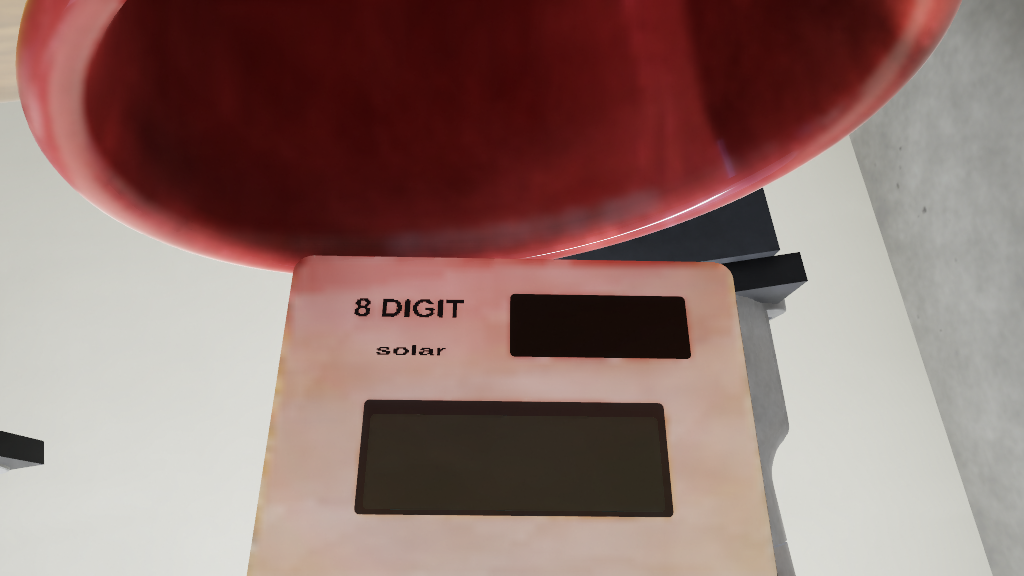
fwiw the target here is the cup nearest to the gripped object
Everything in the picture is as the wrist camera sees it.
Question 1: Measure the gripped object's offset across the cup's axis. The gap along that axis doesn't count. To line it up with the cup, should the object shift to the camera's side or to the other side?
the camera's side
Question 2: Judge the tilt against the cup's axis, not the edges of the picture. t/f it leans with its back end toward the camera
true
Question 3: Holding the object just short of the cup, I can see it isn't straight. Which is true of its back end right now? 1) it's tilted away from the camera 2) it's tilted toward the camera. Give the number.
2
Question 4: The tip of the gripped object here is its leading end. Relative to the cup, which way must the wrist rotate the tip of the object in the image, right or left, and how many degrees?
Left, 10 degrees
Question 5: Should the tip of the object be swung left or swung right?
It should be swung left.
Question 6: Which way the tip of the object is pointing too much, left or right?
It points too much to the right.
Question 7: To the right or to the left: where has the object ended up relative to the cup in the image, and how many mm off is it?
To the left, 2 mm
